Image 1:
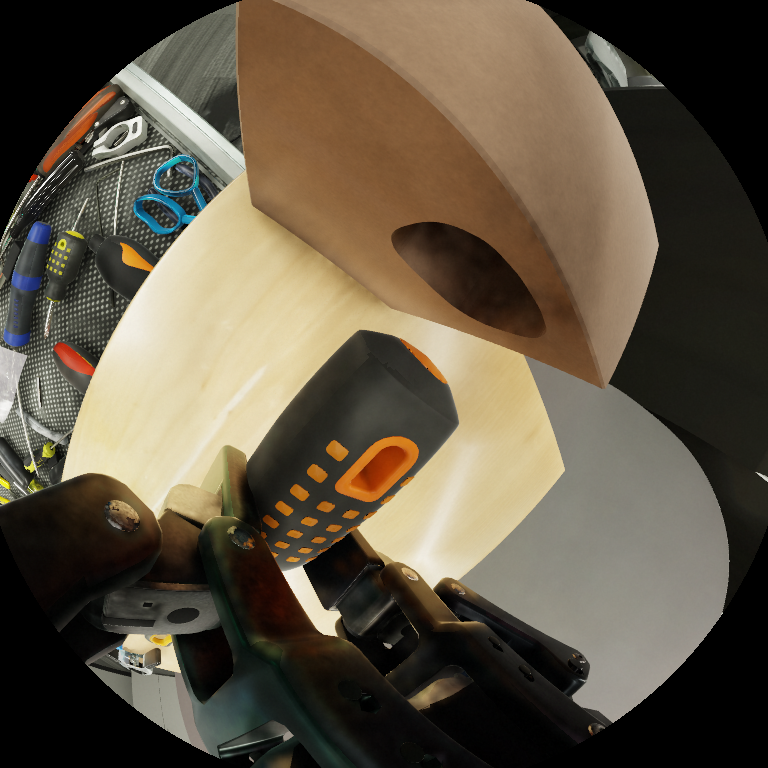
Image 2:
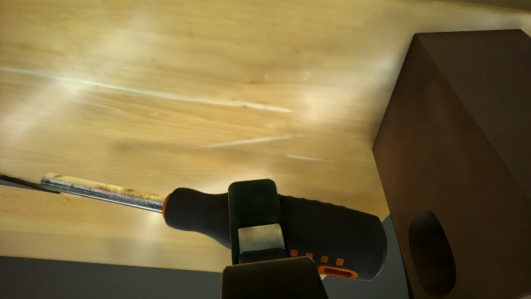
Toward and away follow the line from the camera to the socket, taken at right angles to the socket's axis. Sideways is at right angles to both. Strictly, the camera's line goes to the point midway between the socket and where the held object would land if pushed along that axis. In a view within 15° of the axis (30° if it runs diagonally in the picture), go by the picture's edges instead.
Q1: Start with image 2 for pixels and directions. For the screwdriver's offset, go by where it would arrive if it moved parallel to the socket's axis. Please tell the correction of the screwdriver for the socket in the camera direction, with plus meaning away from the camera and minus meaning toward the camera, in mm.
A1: -4.1 mm

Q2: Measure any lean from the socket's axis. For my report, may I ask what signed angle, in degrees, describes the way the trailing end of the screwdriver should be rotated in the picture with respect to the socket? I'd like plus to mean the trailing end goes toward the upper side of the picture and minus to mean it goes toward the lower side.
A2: -11°

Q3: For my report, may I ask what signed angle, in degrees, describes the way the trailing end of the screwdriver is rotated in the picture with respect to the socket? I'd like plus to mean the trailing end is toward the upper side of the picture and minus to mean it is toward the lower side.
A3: +11°

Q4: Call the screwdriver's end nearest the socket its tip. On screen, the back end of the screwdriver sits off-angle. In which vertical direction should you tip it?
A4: Down

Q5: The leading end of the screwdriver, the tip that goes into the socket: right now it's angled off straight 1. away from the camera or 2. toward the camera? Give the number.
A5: 2

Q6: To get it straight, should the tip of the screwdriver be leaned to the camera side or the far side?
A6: Lean it 2° to the far side.

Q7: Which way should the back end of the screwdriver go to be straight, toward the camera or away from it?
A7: Toward the camera, by 2°.
